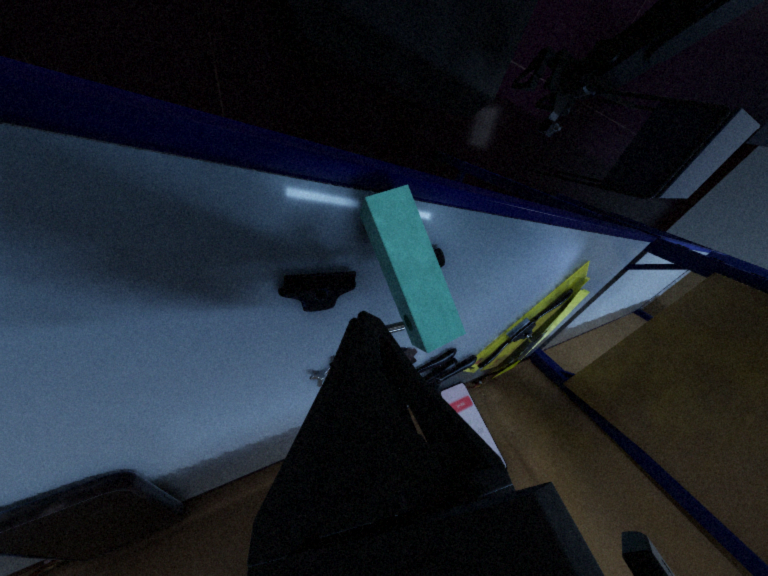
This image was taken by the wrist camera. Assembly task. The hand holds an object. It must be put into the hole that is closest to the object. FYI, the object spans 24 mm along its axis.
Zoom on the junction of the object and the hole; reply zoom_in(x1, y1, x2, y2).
zoom_in(350, 270, 450, 370)
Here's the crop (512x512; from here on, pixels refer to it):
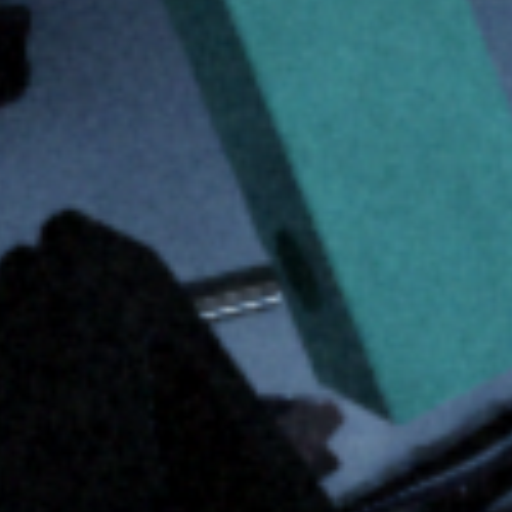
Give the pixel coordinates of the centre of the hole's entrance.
[296, 270]
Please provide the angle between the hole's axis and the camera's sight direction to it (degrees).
74.0°
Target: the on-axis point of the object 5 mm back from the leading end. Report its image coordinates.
[232, 294]
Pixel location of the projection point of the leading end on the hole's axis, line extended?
[279, 278]
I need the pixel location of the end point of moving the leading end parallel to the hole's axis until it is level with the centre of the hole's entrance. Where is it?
[293, 276]
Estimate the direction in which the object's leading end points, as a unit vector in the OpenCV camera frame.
[0.96, -0.19, 0.19]
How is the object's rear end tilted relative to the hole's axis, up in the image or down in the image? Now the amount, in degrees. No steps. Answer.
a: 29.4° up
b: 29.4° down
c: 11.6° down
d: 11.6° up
d
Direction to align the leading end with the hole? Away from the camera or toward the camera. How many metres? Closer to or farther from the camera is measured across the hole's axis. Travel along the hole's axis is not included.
Toward, 0.002 m
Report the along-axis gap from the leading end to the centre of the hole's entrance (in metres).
0.002 m
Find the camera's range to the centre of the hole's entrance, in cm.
12.5 cm
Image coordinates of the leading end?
[276, 284]
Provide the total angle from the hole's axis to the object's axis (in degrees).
11.6°
